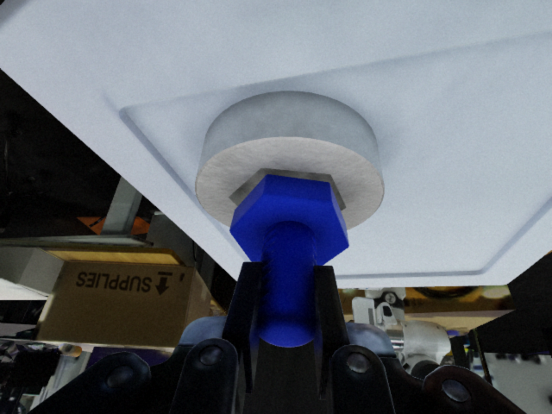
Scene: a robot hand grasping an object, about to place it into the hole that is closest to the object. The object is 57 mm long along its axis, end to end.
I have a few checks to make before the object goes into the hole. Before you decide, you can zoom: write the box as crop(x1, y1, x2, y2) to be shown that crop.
crop(70, 100, 370, 400)
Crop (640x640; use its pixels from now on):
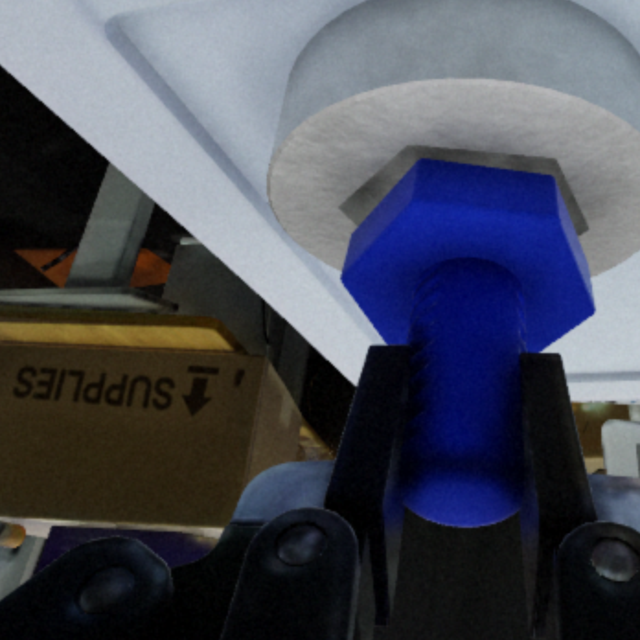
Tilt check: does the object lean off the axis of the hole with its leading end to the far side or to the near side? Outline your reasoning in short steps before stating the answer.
If it were straight, the object would be seen about 61° from end-on
It's seen about 43° from end-on
Its back end leans 61 - 43 = 18° to the near side, so its leading end points to the far side
So: far side
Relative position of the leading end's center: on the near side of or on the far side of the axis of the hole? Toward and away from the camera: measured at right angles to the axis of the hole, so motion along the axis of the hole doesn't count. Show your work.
Leading end at [470, 249], hole at [465, 218]
Gap along the axis ≈ 9.5 mm
Pushed straight in, it lands at [471, 212]
Its miss has a component of 6.3 px to the near side
Scale that way ≈ 2.32 px/mm
Offset = 6.3 / 2.32 = 2.7 mm
So: near side
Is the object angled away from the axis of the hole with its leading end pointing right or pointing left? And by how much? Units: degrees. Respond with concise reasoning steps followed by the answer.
Leading end at [470, 249]
50 mm back along its center line: [460, 462]
If it were straight, that would be at [464, 496]
The difference has a component of 4.7 px left
At about 5.94 px/mm, that's 4.7 / 5.94 = 0.8 mm
Its back end leans asin(0.8 / 50) = 1° that way, so its leading end points right
So: 1° right
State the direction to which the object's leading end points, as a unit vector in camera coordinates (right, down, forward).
[0.07, -0.65, 0.76]
